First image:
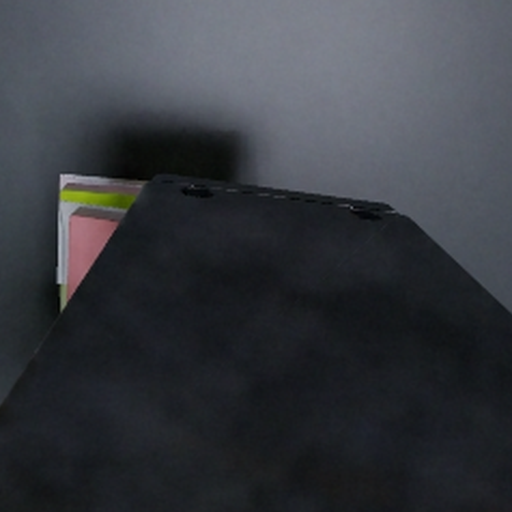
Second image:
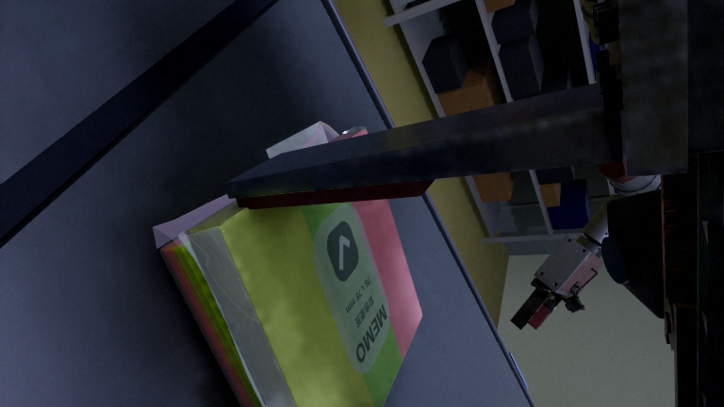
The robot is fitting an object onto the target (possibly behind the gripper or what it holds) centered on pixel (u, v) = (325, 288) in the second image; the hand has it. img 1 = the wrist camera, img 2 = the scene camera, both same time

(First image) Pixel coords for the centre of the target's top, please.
[162, 294]
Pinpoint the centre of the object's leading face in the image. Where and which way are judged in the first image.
[176, 313]
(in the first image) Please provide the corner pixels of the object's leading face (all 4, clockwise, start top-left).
[60, 197], [313, 233], [276, 415], [56, 383]
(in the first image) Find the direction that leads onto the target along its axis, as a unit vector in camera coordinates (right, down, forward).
[-0.05, -0.37, 0.93]
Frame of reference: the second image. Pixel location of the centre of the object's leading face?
[327, 289]
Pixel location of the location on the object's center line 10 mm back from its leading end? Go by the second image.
[356, 287]
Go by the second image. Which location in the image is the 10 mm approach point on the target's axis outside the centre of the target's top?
[350, 289]
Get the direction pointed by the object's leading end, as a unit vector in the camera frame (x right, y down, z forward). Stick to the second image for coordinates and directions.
[-0.88, 0.13, 0.46]
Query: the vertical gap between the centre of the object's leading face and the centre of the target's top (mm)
7
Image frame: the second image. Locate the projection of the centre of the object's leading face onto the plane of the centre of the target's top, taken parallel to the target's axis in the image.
[311, 288]
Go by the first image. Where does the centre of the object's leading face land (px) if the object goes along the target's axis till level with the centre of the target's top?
[176, 304]
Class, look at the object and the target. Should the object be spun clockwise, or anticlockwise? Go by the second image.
anticlockwise
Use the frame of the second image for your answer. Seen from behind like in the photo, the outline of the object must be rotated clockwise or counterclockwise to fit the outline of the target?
counterclockwise
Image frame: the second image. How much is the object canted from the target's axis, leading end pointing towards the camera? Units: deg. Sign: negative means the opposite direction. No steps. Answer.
5
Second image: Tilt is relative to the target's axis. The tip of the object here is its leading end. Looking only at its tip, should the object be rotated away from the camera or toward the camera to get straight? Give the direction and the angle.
Away from the camera, 5°
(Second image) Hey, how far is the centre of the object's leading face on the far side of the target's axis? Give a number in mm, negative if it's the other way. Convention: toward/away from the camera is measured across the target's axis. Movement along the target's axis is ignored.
-7
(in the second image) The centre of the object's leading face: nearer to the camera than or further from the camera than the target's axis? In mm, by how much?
7 mm nearer
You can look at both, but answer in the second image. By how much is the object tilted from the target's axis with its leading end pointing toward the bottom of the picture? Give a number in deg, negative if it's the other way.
3
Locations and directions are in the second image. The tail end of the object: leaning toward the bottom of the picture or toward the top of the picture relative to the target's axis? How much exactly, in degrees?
3° up
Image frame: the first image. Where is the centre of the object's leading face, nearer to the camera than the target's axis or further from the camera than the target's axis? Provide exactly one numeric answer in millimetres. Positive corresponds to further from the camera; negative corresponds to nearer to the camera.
4
